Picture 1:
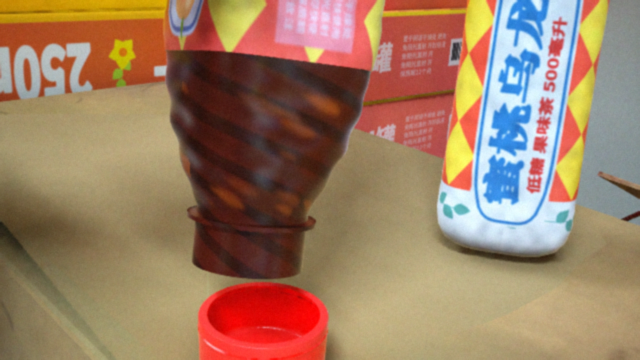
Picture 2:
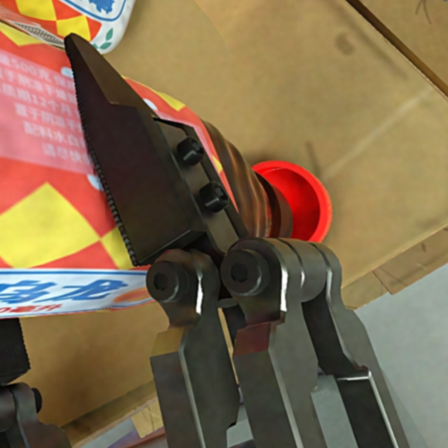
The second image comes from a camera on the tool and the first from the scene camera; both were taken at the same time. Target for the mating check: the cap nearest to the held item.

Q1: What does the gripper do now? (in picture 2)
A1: Tilt the held item's rear end 12° right and 4° down in the image, pivoting on its leading end. Move the held item 6 mm right and 5 mm up in the image. Then push it straight in.
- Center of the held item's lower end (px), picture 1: (247, 264)
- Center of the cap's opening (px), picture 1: (263, 312)
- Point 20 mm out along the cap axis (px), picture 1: (266, 253)
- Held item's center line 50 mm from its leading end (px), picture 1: (263, 101)
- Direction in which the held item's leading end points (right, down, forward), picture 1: [-0.10, 0.99, 0.11]
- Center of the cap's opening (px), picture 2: (275, 209)
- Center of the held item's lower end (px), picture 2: (251, 221)
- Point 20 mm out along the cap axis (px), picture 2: (262, 207)
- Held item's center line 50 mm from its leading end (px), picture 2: (174, 209)
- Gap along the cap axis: 13 mm
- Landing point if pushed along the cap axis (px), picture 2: (260, 221)
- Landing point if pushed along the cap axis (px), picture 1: (246, 302)
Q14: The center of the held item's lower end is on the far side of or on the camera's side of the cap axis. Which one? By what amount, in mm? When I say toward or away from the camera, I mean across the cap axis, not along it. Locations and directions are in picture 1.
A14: Far side, 6 mm
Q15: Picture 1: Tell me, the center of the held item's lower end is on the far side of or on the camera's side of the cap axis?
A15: Far side
